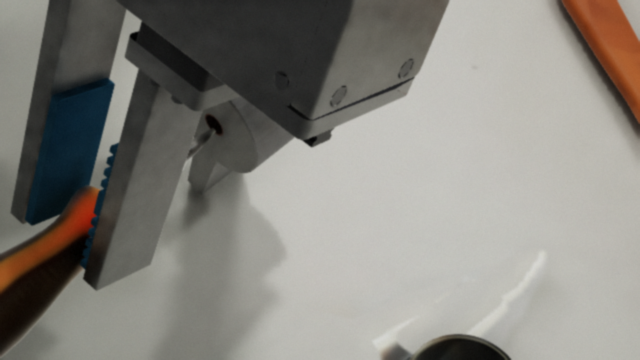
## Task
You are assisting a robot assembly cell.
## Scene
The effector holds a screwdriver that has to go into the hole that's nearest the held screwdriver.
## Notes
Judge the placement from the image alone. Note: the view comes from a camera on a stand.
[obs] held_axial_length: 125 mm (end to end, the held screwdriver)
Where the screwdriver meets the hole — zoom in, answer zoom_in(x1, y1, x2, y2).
zoom_in(160, 100, 260, 200)
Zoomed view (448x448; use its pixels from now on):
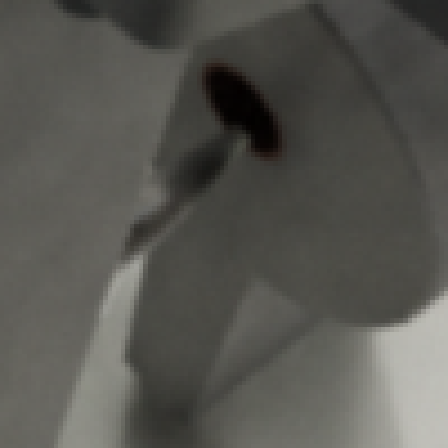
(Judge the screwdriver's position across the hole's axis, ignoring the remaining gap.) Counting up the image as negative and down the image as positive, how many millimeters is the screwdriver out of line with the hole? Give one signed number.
+1 mm
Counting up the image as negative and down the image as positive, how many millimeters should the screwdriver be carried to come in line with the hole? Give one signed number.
-1 mm
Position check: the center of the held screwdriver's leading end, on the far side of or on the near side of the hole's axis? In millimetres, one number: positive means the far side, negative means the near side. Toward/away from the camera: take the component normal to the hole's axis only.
+1
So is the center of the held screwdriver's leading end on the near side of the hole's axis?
no
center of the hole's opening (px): (242, 111)
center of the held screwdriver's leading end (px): (241, 134)
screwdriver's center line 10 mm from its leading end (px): (141, 214)
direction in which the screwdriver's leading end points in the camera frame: [0.67, -0.59, 0.45]
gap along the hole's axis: 1 mm
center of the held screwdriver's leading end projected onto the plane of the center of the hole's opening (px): (247, 129)
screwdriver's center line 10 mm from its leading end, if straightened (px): (139, 211)
